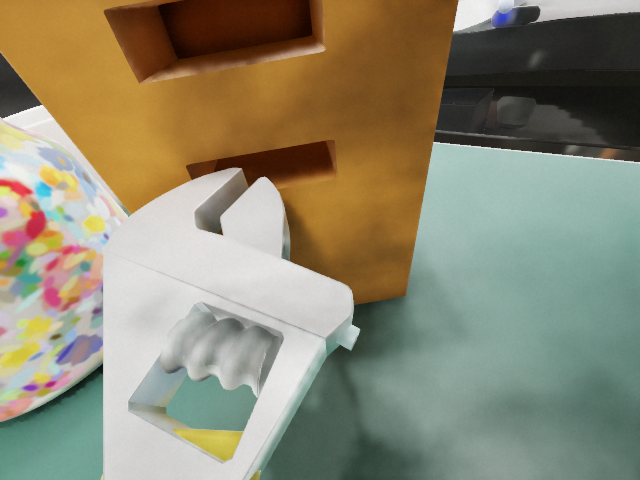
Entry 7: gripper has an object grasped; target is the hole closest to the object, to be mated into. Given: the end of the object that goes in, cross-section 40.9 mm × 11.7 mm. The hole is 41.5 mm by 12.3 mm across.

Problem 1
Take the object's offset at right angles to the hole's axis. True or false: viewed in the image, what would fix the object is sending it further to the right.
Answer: True
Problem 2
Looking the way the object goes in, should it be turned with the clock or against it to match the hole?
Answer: Against it
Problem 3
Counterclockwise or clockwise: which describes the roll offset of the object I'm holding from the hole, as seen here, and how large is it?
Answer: Clockwise, 4°.
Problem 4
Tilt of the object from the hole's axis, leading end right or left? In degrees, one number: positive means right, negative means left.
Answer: 5
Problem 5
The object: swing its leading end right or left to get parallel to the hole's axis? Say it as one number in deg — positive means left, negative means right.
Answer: 5
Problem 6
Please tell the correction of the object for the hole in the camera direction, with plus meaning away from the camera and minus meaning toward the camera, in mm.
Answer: -3 mm
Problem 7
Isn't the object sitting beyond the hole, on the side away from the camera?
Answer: Yes
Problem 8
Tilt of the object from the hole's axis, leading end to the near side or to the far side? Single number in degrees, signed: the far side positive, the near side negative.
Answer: -12
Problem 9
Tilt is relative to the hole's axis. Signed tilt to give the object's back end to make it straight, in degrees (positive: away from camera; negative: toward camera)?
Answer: -12°
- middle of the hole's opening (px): (265, 172)
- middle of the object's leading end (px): (236, 181)
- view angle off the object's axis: 44°
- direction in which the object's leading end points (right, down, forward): [0.03, -0.80, 0.60]
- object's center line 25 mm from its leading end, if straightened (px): (223, 242)
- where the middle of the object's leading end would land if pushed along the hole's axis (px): (237, 176)
